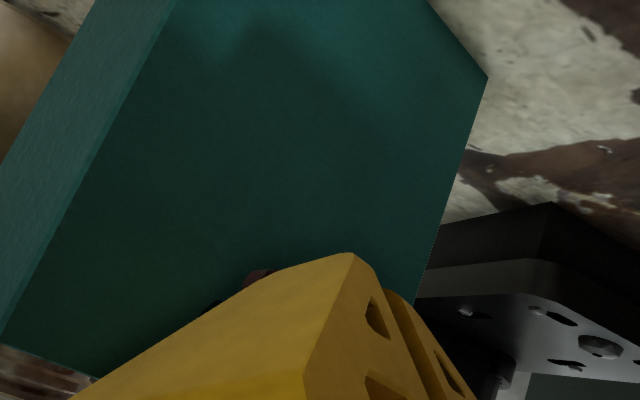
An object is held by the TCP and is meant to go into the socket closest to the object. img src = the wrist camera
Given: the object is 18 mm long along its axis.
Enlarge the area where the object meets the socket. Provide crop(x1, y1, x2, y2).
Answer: crop(120, 180, 340, 400)
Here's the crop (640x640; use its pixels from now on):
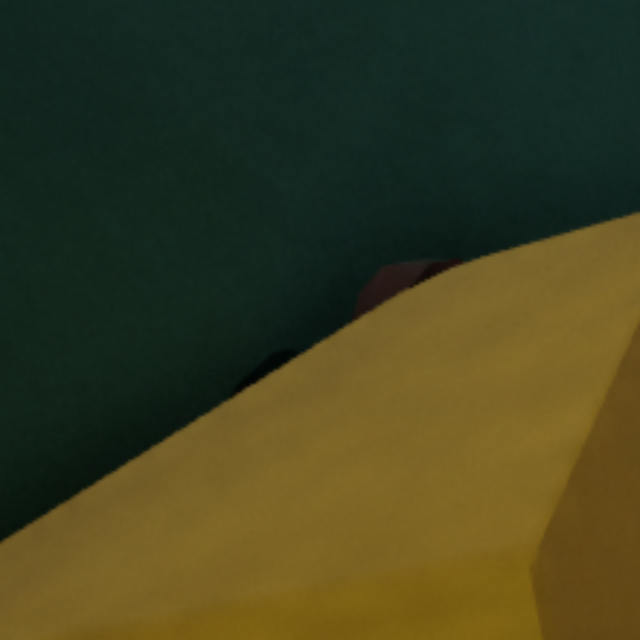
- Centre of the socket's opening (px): (297, 445)
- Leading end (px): (406, 346)
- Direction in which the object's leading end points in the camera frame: [-0.80, 0.11, 0.59]
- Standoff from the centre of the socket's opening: 5.9 mm
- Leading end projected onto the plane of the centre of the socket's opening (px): (332, 331)

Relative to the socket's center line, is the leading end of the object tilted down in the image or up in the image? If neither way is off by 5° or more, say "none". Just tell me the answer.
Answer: Down

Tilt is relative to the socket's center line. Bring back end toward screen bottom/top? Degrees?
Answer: Toward screen bottom, 10°

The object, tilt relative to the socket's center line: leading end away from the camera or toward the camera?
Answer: Toward

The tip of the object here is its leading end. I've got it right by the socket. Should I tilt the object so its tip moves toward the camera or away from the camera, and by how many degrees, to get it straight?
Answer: Tip away from the camera, 7°
